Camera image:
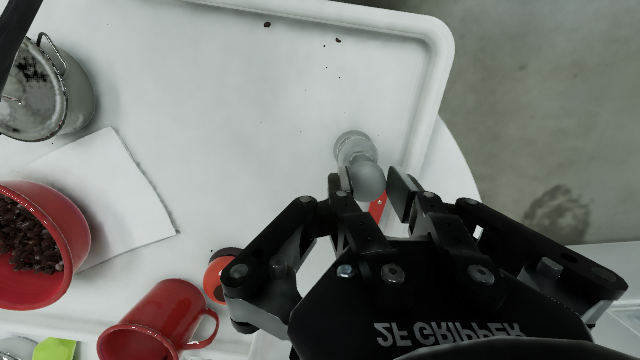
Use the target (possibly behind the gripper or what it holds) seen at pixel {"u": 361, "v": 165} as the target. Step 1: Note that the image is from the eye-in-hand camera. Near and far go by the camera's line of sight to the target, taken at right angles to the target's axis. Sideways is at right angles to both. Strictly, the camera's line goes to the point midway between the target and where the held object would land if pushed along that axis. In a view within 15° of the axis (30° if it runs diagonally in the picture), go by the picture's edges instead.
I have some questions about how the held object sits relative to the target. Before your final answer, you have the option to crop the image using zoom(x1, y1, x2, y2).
zoom(300, 130, 400, 230)
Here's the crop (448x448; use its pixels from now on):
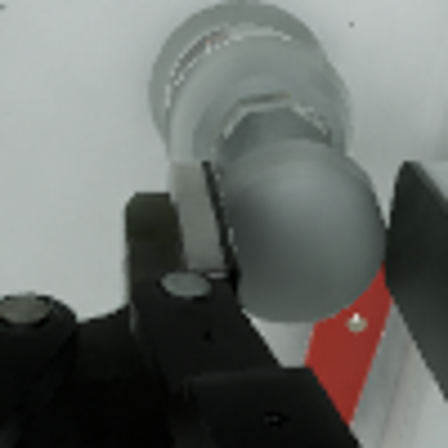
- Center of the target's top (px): (273, 160)
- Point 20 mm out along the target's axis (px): (288, 189)
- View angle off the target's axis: 16°
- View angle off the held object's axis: 26°

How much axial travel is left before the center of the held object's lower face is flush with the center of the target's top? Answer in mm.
Hard to tell at this size: about 15 to 37 mm. A closer look would settle it.
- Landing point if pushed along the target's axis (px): (266, 177)

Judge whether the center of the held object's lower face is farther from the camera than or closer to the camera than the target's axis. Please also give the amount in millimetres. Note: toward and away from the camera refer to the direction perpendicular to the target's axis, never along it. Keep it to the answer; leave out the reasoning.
Farther, 2 mm

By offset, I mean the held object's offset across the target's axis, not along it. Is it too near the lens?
No

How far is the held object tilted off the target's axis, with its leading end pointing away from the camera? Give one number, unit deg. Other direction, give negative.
-6

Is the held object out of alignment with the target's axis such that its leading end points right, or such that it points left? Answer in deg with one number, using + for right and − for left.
0

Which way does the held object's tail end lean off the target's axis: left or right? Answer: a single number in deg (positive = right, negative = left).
0
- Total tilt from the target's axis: 6°
